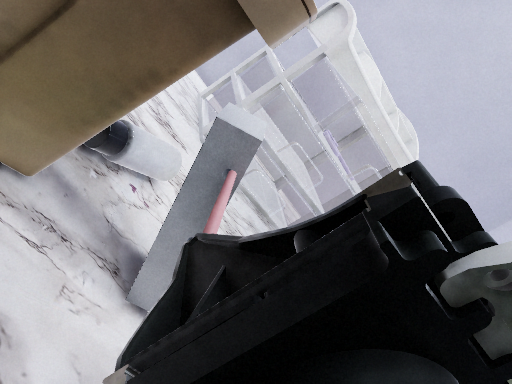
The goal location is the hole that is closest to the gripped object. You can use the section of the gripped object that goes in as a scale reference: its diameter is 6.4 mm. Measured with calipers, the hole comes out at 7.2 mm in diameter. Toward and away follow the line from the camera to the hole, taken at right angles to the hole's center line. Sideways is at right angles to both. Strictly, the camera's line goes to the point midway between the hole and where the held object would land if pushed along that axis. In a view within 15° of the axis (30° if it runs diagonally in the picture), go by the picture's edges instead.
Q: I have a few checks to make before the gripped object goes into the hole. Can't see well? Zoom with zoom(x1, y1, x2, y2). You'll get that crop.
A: zoom(170, 130, 270, 230)
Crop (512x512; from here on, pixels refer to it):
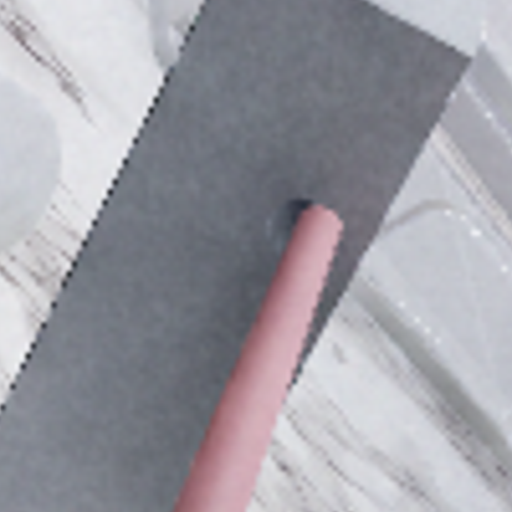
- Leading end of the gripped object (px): (321, 219)
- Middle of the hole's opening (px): (301, 231)
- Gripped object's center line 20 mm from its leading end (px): (272, 347)
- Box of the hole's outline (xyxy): [267, 199, 334, 263]
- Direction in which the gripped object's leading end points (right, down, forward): [0.21, -0.67, 0.72]
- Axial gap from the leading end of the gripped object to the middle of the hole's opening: 0.0030 m
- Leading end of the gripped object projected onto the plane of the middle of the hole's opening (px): (324, 211)
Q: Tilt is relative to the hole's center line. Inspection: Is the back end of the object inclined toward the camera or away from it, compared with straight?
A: The back end is inclined 25° away from the camera.
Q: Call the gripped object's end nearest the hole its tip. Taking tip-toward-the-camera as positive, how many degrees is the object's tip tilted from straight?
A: 25 degrees
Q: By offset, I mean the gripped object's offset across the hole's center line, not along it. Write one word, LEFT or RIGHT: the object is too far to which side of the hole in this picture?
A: RIGHT
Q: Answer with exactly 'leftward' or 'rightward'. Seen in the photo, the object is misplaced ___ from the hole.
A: rightward
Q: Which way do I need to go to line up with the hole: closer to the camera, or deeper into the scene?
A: Deeper into the scene.
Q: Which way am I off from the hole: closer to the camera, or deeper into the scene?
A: Closer to the camera.
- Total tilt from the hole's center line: 25 deg
